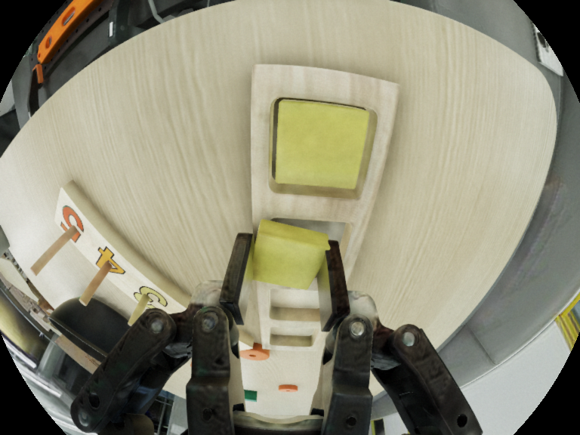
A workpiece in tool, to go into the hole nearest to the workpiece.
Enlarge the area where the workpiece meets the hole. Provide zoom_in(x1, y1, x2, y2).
zoom_in(160, 170, 410, 420)
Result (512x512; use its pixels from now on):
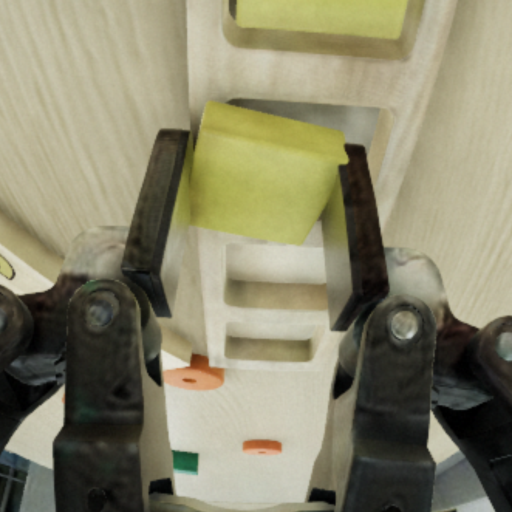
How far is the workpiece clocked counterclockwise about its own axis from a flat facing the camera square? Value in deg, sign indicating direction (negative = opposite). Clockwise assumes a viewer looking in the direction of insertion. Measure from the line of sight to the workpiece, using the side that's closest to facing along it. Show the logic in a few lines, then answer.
Across its leading end, its midline runs from (194, 149) to (321, 176)
Square to the camera, that would run from (193, 160) to (324, 166)
So it's rolled about 13° clockwise
So: -13
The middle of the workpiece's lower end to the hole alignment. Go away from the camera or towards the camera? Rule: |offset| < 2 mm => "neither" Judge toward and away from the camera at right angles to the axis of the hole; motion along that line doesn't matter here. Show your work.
Leading end at (259, 163), hole at (301, 168)
Gap along the axis ≈ 1.0 mm
Pushed straight in, it lands at (259, 160)
Its miss has a component of 8.4 px towards the camera
Scale that way ≈ 3.07 px/mm
Offset = 8.4 / 3.07 = 2.7 mm
So: Away
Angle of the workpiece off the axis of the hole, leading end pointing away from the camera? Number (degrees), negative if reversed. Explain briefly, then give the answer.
If it were straight, the workpiece would be seen about 42° from end-on
It's seen about 45° from end-on
Its rear end leans 45 - 42 = 3° away from the camera, so its leading end points towards the camera
So: -3
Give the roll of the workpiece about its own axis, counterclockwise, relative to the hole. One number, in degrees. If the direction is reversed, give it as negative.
-12
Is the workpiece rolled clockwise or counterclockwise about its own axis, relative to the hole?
Clockwise
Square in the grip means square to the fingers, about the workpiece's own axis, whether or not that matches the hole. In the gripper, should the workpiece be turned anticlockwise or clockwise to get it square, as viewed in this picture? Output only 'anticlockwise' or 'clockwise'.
anticlockwise
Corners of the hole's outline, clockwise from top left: (221, 96), (398, 109), (363, 222), (220, 215)
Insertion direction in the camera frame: [0.02, -0.55, 0.84]
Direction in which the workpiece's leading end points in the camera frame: [0.02, -0.59, 0.81]
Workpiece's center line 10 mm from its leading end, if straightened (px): (258, 193)
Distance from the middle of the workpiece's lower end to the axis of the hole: 10.5 mm
